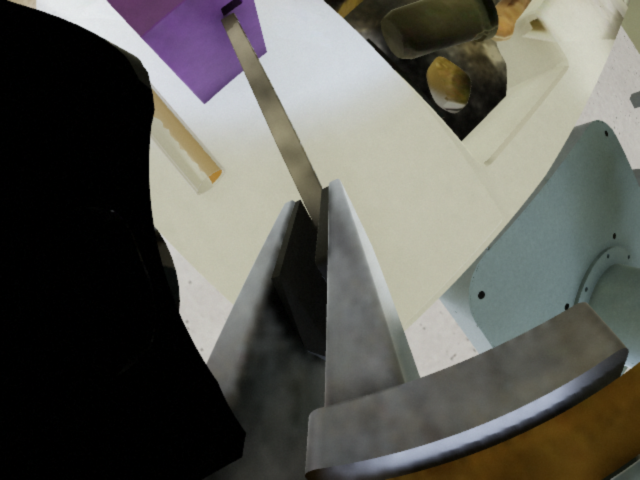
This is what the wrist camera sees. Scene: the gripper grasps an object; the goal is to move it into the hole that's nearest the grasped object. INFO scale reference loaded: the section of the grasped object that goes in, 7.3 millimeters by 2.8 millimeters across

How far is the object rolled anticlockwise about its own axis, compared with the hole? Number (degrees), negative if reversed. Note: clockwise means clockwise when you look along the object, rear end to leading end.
+12
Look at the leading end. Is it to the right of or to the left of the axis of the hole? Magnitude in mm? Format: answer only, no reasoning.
4.8 mm left
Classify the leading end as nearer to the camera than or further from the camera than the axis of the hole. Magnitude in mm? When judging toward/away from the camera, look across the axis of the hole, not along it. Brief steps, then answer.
Leading end at (228, 17), hole at (231, 5)
Gap along the axis ≈ 2.2 mm
Pushed straight in, it lands at (225, 14)
Its miss has a component of 1.5 px further from the camera
Scale that way ≈ 1.39 px/mm
Offset = 1.5 / 1.39 = 1.1 mm
Answer: 1.1 mm further
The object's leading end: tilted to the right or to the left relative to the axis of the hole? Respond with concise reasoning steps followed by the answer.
Leading end at (228, 17)
50 mm back along its center line: (275, 115)
If it were straight, that would be at (310, 92)
The difference has a component of 40.4 px to the left
At about 2.74 px/mm, that's 40.4 / 2.74 = 14.7 mm
Its rear end leans asin(14.7 / 50) = 17° that way, so its leading end points to the right
Answer: Right
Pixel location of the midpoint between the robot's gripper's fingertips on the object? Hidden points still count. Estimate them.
(329, 226)
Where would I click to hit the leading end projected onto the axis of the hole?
(235, 8)
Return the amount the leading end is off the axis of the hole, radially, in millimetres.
4.9
